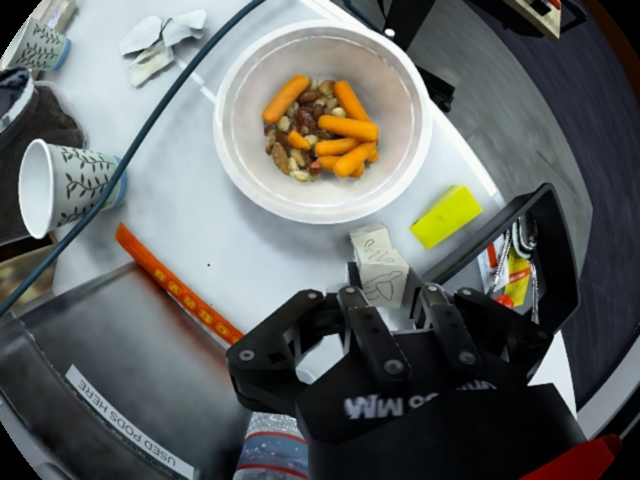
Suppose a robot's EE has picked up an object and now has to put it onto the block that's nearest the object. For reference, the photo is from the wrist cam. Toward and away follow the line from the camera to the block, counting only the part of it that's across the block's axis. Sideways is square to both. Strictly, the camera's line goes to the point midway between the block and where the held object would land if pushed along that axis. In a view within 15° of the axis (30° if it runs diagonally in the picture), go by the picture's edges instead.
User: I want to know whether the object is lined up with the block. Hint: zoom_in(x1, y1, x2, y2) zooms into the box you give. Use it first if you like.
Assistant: zoom_in(310, 210, 410, 310)
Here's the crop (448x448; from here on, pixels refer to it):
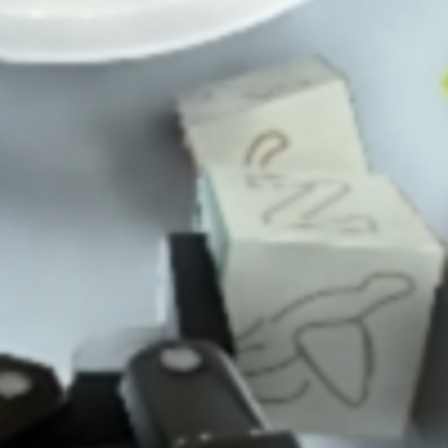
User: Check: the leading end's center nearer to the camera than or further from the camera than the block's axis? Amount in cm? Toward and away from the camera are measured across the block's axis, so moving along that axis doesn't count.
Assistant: 0.32 cm further
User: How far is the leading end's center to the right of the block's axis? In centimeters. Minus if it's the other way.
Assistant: -0.66
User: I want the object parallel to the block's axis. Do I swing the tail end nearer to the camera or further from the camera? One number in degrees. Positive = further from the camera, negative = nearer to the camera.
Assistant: -5
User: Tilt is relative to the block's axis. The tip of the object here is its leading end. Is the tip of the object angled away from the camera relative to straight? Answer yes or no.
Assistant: no
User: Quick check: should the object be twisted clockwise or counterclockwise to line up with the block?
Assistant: counterclockwise
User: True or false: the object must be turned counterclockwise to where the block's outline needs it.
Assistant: True
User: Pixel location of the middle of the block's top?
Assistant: x=287, y=180
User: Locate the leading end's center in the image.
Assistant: x=284, y=257
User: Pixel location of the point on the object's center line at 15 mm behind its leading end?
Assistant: x=302, y=298
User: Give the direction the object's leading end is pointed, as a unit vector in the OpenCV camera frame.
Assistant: [0.02, -0.30, 0.95]
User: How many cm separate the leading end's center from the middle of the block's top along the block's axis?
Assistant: Can't tell exactly at this size: probably 2.10 to 4.30 cm. A closer look would help.
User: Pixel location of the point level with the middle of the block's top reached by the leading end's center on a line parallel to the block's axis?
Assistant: x=263, y=213
